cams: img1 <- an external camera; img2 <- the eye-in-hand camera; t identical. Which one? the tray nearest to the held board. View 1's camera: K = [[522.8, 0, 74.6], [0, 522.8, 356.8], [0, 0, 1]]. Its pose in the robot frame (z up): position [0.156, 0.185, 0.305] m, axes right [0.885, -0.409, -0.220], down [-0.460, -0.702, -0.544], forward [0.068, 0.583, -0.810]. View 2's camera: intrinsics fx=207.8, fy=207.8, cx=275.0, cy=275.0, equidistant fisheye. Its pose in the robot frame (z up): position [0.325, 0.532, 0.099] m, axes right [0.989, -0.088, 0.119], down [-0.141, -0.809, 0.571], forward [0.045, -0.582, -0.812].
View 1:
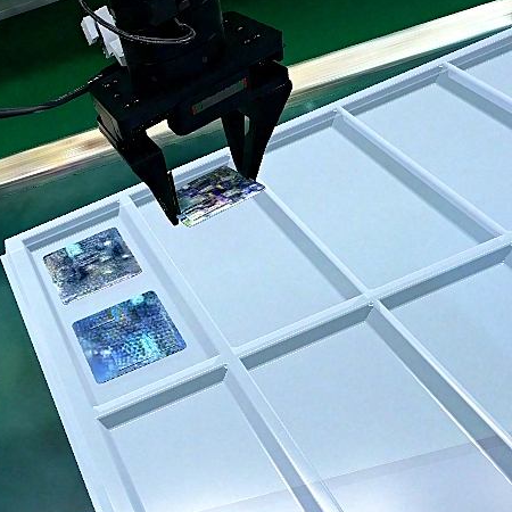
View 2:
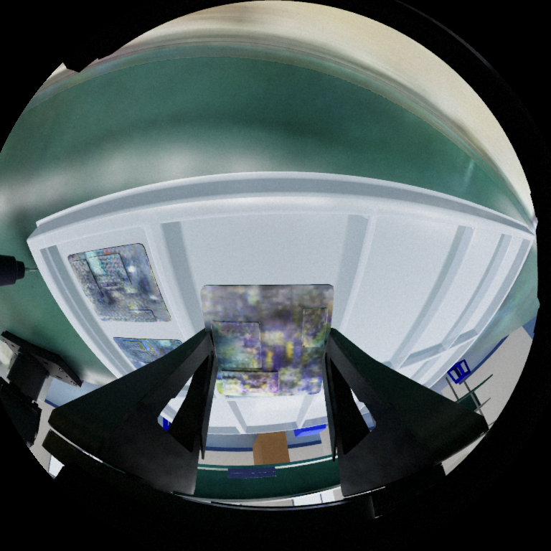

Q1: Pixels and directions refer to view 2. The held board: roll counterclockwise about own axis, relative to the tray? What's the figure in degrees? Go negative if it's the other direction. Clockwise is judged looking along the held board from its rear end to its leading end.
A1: -1
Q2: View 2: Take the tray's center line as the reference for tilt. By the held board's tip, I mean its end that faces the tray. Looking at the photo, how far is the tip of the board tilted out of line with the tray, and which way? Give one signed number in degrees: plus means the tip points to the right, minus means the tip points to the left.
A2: 4°
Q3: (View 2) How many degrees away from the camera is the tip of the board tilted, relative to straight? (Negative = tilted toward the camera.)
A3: 20°
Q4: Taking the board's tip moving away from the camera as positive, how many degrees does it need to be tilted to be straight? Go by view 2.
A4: -20°
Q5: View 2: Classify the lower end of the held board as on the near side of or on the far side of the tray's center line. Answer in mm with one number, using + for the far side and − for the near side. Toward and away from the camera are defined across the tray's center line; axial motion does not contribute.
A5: -28
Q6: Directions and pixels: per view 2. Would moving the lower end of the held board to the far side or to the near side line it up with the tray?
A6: far side
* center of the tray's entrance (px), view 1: (230, 237)
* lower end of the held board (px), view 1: (208, 195)
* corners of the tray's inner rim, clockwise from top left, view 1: (127, 195), (229, 152), (365, 293), (232, 349)
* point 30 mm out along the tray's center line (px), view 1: (231, 205)
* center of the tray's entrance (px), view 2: (270, 347)
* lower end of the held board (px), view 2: (268, 349)
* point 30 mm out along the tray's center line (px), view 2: (276, 389)
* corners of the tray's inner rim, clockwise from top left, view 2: (159, 223), (371, 214), (317, 390), (225, 399)
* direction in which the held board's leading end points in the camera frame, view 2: [-0.02, -0.27, 0.96]
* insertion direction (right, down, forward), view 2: [-0.12, -0.57, 0.81]
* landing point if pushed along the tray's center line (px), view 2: (264, 318)
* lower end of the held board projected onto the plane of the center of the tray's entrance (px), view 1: (208, 216)
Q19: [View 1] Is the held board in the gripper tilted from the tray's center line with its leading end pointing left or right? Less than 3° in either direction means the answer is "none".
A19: right
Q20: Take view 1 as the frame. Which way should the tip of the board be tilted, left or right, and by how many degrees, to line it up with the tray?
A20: Left, 14 degrees
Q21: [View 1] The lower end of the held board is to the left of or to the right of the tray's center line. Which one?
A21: left
